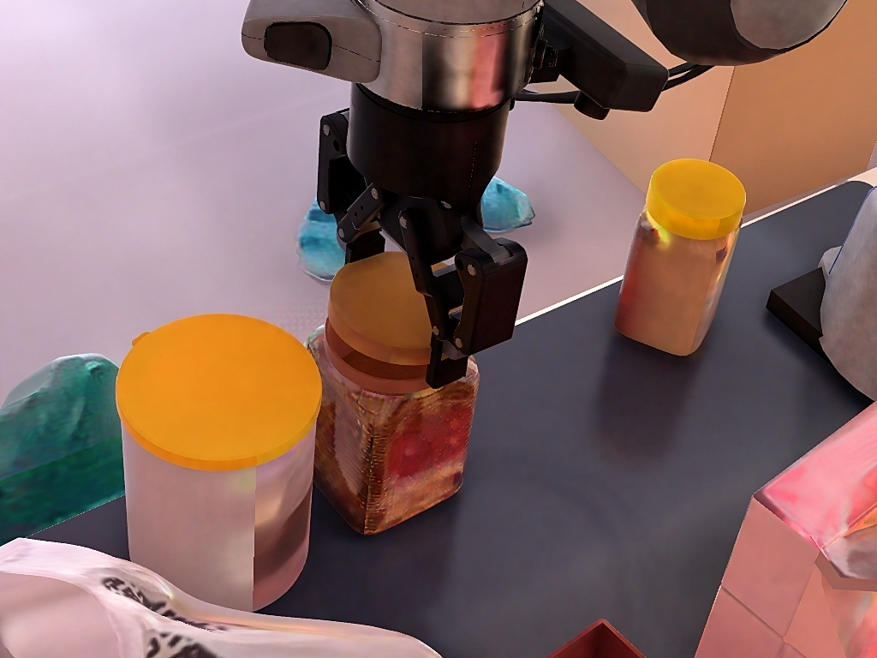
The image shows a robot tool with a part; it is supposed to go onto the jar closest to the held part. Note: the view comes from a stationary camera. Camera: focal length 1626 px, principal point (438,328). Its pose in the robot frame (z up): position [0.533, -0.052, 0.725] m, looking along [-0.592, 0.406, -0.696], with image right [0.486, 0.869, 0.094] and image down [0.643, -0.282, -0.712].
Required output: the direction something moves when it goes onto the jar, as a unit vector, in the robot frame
[0.00, 0.00, -1.00]
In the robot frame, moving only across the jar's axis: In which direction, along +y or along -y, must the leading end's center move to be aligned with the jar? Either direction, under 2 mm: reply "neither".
neither
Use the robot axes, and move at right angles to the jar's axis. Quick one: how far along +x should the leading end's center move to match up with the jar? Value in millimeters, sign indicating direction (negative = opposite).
-4.9
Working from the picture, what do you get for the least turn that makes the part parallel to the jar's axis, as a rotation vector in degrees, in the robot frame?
[4, 2, 0]
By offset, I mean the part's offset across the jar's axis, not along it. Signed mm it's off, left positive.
-3.2 mm
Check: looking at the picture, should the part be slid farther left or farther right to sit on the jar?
Farther left
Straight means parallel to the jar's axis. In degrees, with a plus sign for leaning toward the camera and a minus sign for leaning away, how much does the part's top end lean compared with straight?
-3.6°
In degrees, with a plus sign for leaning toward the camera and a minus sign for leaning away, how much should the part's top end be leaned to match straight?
+3.6°
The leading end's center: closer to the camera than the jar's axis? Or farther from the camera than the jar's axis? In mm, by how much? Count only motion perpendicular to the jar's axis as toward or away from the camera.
closer, 3.7 mm
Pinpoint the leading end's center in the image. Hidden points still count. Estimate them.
(402,314)
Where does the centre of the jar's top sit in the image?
(394,331)
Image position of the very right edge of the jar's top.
(463,339)
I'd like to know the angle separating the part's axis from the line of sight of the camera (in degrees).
49.8°
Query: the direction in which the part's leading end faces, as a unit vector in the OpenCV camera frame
[-0.14, 0.75, 0.65]
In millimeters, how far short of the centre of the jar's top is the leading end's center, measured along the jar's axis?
17.3 mm
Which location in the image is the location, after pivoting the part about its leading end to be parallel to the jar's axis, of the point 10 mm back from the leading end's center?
(403,300)
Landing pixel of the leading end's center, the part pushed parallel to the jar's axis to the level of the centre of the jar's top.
(399,337)
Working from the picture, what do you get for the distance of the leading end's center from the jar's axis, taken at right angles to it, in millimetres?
4.9 mm
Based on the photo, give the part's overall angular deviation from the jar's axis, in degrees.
4.3°
